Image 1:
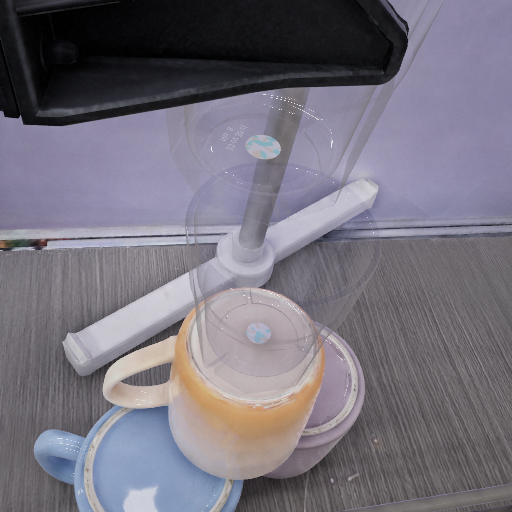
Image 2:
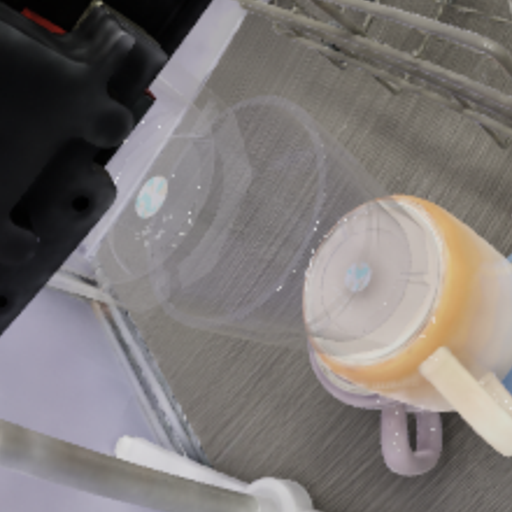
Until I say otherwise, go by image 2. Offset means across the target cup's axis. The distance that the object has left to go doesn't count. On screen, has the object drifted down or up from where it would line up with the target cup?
Down

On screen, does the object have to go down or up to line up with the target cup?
Up

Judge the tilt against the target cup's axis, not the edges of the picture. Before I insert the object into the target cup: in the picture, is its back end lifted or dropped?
Lifted

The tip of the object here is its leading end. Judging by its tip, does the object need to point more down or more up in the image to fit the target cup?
up

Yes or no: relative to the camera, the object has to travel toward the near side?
No
